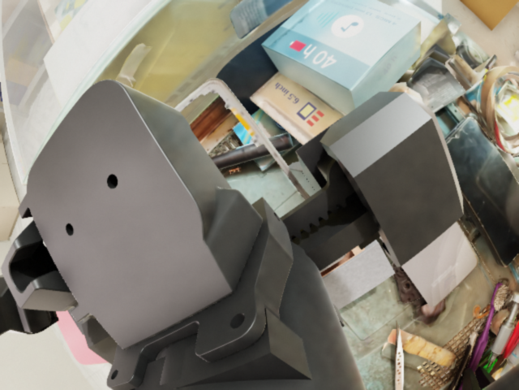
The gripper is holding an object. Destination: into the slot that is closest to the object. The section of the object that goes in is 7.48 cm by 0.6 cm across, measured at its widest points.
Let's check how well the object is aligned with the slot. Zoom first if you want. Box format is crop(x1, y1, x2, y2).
crop(170, 130, 410, 370)
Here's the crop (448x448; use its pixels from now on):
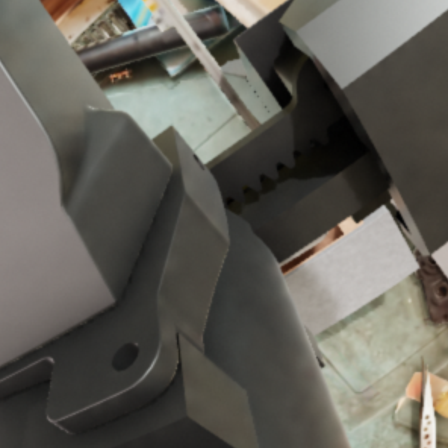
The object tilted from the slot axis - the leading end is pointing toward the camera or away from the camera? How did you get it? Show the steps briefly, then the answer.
If it were straight, the object would be seen about 53° from end-on
It's seen about 50° from end-on
Its rear end leans 53 - 50 = 3° toward the camera, so its leading end points away from the camera
Answer: Away
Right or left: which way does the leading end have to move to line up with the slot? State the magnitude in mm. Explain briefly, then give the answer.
Leading end at (260, 274), slot at (264, 277)
Gap along the axis ≈ 2.4 mm
Pushed straight in, it lands at (263, 277)
Its miss has a component of 1.1 px left
Scale that way ≈ 2.26 px/mm
Offset = 1.1 / 2.26 = 0.5 mm
Answer: Right, 0.5 mm
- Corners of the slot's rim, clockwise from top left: (190, 312), (336, 221), (344, 234), (192, 327)
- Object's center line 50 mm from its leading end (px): (195, 200)
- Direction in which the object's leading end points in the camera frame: [0.60, 0.73, 0.34]
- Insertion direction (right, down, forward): [0.60, 0.75, 0.28]
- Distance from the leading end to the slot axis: 0.5 mm
